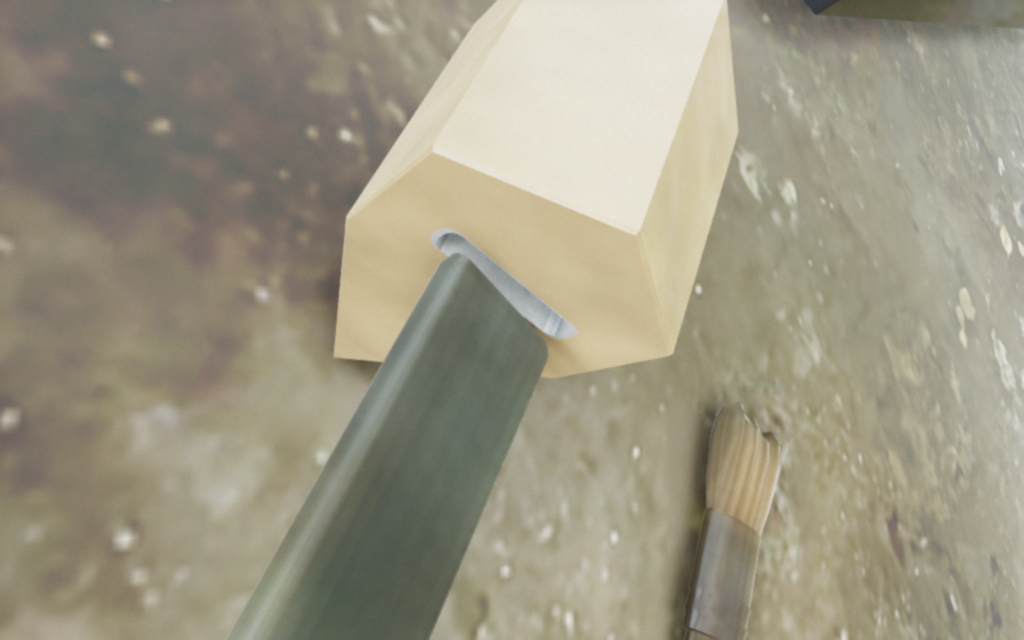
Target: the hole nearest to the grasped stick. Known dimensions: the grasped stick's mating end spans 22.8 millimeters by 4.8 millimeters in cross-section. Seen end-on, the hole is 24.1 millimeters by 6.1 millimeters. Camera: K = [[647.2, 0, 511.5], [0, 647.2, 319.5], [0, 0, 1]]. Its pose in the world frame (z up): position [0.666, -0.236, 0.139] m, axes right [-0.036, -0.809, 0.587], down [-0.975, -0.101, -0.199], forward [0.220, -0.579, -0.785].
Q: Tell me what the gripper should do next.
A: Turn the grasped stick 13° counterclockwise, as seen from its tail end. Then slide it straight in.
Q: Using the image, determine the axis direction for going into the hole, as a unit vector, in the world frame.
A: [0.87, -0.49, 0.00]
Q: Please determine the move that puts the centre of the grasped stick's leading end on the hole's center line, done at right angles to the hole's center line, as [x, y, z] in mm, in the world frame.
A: [0.2, 0.3, -0.1]
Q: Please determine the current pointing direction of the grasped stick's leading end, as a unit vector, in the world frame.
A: [0.87, -0.50, 0.00]
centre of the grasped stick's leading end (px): x=501, y=303
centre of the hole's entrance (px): x=506, y=287
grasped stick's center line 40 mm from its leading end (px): x=365, y=584
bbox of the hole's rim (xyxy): [430, 229, 577, 337]
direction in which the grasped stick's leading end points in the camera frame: [0.37, -0.80, 0.48]
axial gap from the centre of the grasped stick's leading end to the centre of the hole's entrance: 2.7 mm
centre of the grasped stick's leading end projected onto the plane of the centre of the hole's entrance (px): x=508, y=289
